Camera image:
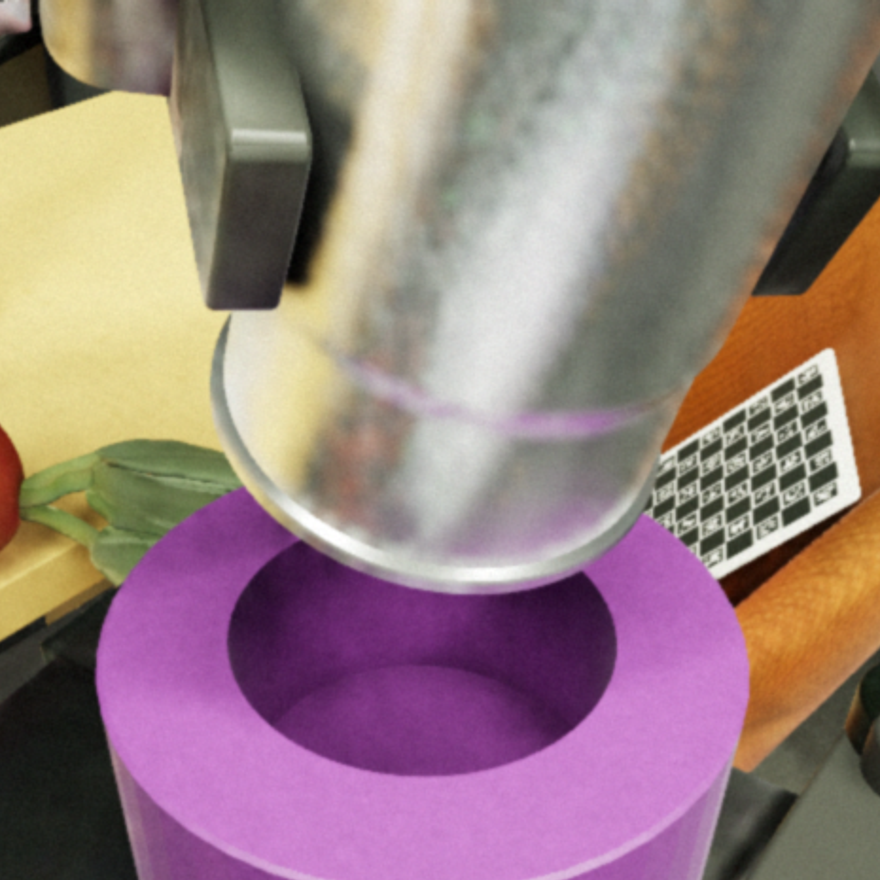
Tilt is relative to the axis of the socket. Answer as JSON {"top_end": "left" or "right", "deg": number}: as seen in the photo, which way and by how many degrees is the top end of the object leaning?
{"top_end": "right", "deg": 11}
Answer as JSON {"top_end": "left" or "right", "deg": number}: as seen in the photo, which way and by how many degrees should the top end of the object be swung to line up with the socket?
{"top_end": "left", "deg": 11}
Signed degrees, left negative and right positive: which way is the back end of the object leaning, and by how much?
+11°
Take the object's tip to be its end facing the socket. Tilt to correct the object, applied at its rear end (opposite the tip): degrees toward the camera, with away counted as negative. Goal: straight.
-14°
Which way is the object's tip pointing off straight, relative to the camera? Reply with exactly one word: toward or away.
away
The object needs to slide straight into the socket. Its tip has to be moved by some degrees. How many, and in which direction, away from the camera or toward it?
14 degrees, toward the camera.
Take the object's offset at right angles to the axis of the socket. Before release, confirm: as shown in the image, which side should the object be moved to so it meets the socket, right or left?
Left
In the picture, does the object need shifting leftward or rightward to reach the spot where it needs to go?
It needs shifting leftward.
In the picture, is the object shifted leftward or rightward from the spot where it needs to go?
It's shifted rightward.
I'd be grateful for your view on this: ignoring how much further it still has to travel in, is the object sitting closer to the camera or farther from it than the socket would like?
closer
